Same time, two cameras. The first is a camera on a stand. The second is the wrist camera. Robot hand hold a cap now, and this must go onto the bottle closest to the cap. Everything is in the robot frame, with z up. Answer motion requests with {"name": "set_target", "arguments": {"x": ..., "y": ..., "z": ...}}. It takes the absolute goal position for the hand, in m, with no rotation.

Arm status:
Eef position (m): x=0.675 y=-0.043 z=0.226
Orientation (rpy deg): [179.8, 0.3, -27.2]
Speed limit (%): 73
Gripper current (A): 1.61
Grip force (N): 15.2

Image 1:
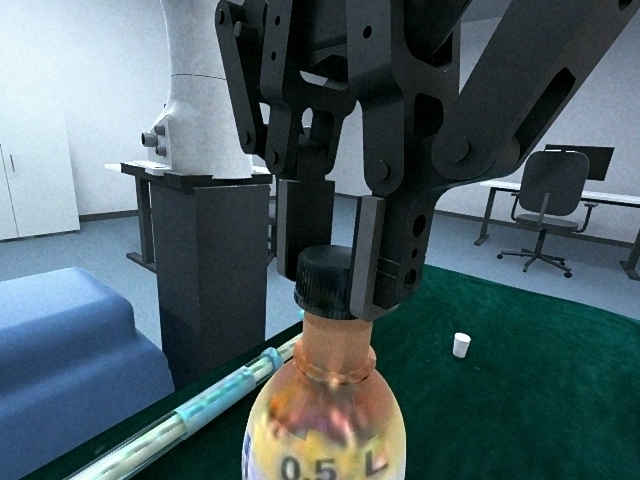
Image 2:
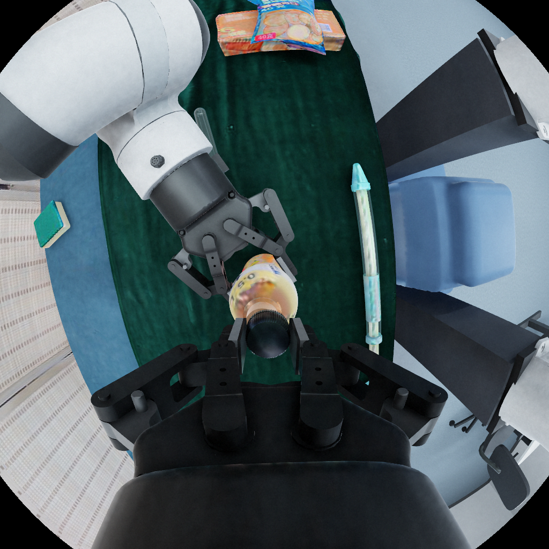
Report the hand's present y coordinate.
-0.043
